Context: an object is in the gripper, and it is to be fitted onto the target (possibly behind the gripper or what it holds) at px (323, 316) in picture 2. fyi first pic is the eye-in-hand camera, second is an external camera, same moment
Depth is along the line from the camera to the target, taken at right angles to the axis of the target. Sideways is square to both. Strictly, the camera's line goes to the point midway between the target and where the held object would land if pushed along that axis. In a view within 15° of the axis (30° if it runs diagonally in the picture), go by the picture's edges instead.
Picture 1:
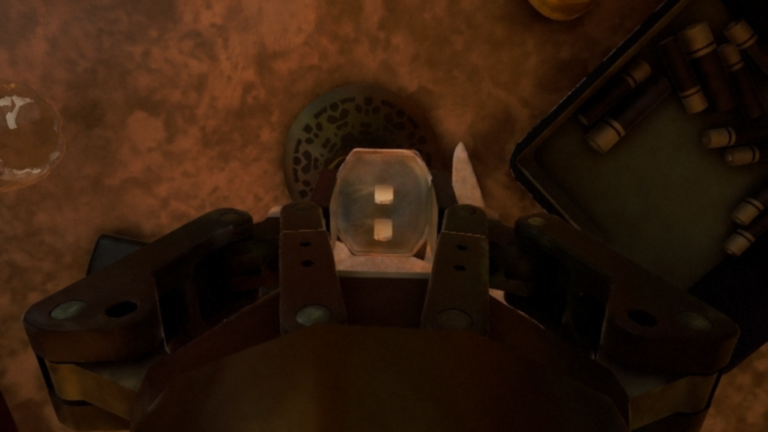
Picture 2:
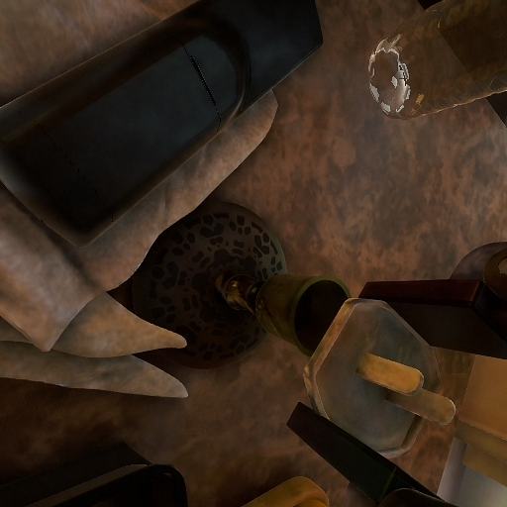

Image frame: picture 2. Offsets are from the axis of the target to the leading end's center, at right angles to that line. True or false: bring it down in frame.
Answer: False
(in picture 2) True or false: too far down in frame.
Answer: True
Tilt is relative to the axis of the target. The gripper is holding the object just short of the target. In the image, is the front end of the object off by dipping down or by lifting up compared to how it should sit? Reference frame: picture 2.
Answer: down
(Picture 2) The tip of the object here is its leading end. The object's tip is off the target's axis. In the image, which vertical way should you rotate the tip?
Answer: Up
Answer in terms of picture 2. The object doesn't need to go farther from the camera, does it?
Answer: Yes, it does.
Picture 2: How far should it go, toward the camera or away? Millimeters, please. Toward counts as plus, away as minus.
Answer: -5.9 mm
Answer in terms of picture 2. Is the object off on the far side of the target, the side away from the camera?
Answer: No
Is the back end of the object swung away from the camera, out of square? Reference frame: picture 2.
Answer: No
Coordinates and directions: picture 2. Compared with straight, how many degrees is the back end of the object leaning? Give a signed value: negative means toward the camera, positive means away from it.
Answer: -8°
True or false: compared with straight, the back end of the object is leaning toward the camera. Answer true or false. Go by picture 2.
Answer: true
